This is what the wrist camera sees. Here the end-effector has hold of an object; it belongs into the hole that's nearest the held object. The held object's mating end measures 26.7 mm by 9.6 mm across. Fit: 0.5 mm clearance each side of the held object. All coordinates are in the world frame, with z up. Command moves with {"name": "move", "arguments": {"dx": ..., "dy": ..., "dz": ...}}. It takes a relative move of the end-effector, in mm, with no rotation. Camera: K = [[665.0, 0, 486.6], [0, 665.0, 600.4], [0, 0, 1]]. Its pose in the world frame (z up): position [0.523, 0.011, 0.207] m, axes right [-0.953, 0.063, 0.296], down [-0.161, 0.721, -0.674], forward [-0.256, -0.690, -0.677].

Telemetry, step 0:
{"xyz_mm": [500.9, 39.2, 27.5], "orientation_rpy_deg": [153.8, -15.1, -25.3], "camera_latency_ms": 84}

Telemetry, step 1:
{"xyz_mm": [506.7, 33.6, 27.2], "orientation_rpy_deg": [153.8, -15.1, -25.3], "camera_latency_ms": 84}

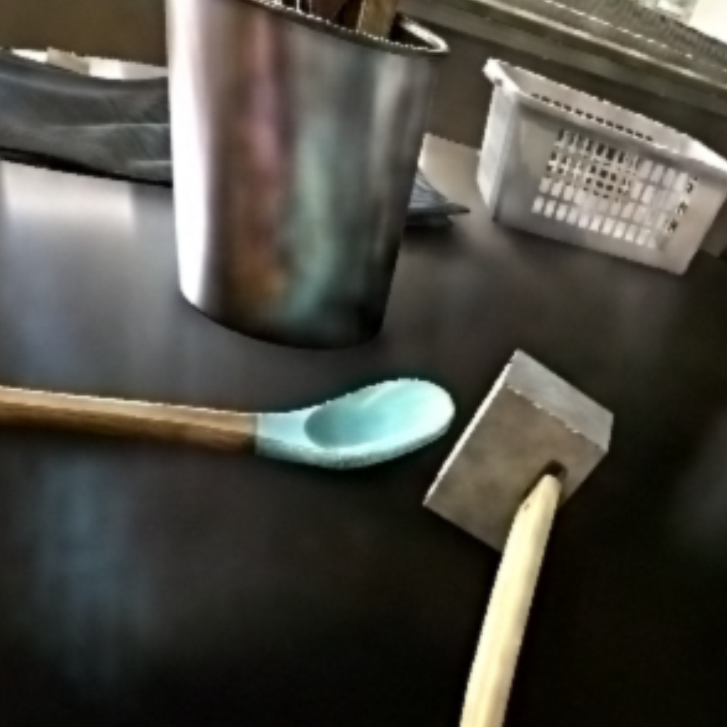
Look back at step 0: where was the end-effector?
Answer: [500.9, 39.2, 27.5]
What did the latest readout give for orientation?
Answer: [153.8, -15.1, -25.3]
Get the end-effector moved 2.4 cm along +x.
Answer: {"name": "move", "arguments": {"dx": 24.0, "dy": 0.0, "dz": 0.0}}
